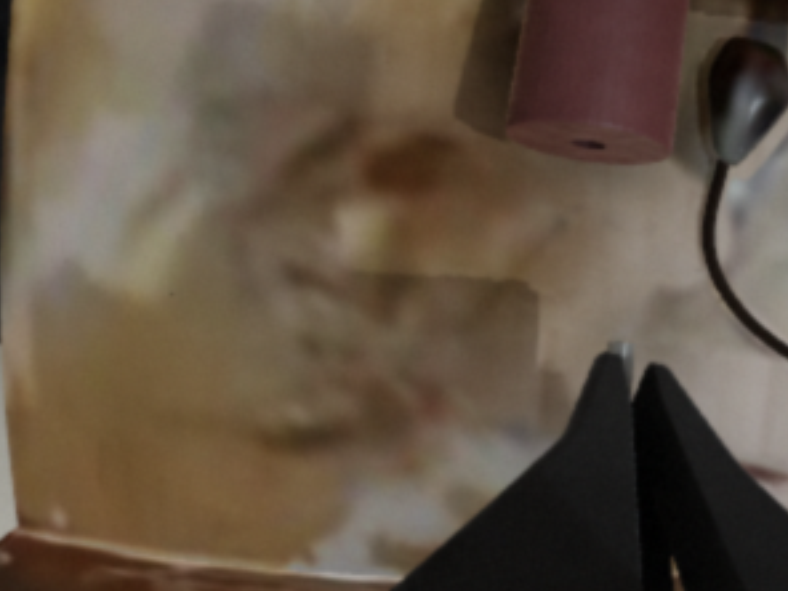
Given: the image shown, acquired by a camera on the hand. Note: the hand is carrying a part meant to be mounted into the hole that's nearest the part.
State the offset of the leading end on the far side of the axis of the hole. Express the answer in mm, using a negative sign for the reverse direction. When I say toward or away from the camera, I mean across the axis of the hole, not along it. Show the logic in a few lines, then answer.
Leading end at (621,342), hole at (588,144)
Gap along the axis ≈ 31.9 mm
Pushed straight in, it lands at (646,141)
Its miss has a component of 11.1 px towards the camera
Scale that way ≈ 1.42 px/mm
Offset = 11.1 / 1.42 = 7.8 mm
So: -7.8
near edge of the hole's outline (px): (588,140)
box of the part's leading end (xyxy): [607, 341, 635, 343]
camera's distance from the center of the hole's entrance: 16.1 cm
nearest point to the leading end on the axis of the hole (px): (562,336)
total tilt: 3°
